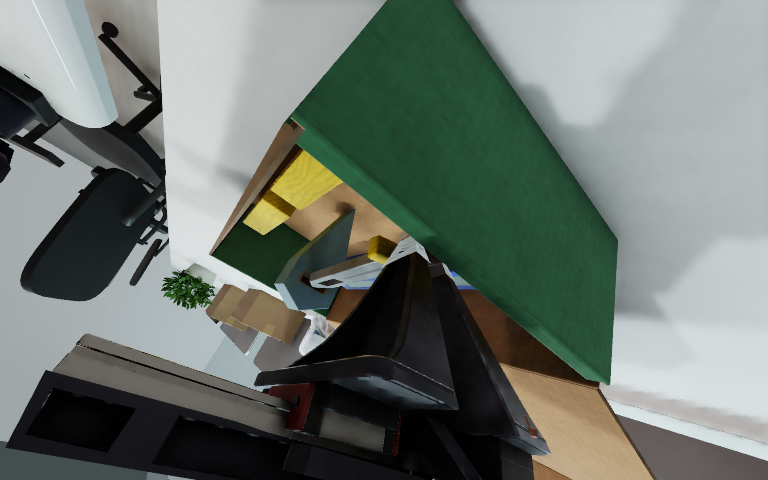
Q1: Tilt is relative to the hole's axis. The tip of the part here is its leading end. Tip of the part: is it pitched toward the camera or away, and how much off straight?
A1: Toward, 9°

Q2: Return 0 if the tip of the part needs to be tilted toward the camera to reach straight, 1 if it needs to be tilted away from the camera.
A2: 1

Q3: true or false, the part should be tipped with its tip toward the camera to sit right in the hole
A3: false

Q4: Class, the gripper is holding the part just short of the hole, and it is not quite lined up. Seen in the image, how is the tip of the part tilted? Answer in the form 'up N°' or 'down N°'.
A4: down 7°

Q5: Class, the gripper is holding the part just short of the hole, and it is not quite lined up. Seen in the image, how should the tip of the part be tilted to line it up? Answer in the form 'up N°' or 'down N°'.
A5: up 7°

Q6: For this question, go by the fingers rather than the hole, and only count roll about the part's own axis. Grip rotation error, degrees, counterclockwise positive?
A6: +14°

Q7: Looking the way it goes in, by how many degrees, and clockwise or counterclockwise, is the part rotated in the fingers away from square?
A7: It's rotated 14° counterclockwise away from square.

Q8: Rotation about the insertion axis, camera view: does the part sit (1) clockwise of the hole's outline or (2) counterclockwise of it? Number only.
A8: 2

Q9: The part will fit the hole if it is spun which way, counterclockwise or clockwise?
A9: clockwise
